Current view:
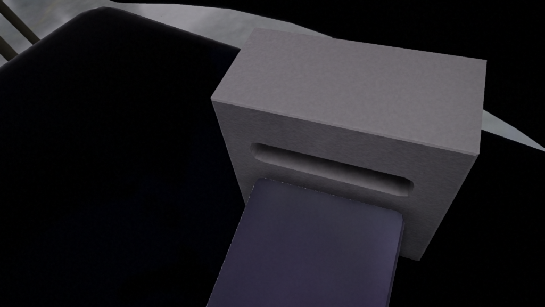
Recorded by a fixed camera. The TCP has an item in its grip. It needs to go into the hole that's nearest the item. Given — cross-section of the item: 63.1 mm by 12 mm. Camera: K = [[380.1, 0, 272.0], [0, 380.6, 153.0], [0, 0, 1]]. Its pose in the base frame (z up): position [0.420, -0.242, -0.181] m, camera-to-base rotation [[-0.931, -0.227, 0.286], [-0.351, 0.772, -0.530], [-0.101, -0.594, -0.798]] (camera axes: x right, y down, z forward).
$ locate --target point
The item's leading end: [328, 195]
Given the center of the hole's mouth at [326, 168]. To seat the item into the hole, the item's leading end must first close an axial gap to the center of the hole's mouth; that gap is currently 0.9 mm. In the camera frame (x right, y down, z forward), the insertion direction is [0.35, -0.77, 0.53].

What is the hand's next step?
Swing the item's back end 8 degrees towards the camera, pivoting on its leading end. Shift the item 0.004 m left and 0.018 m towards the camera. Then slide it straight in.
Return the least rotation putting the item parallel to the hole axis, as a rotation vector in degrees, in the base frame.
[8, 0, 0]
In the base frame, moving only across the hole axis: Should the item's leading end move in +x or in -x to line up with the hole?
+x
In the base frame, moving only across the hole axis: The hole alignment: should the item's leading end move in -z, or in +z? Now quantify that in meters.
0.018 m +z
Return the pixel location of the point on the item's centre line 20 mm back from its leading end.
[314, 240]
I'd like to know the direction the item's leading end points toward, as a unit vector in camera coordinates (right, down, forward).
[0.33, -0.85, 0.41]
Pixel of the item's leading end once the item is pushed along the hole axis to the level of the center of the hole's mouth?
[328, 193]
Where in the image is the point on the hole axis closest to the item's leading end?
[326, 170]
